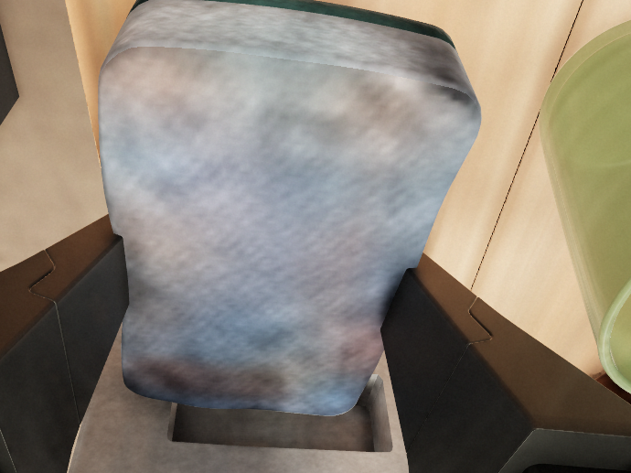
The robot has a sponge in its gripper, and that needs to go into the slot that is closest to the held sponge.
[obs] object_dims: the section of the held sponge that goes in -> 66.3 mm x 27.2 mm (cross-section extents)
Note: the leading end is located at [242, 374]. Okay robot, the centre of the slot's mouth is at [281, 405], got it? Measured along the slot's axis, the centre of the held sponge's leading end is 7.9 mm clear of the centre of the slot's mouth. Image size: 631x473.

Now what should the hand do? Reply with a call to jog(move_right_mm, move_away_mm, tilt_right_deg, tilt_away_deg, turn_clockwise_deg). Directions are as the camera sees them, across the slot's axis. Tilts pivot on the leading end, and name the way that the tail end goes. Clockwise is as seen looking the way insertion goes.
jog(13.6, -3.6, -1, 1, -1)
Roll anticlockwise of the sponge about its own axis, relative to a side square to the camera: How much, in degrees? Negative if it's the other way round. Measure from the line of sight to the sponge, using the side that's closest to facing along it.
+4
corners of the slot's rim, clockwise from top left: [178, 361], [381, 374], [394, 454], [165, 442]
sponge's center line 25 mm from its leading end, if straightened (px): [248, 322]
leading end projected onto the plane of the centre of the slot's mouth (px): [240, 388]
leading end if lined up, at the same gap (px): [284, 391]
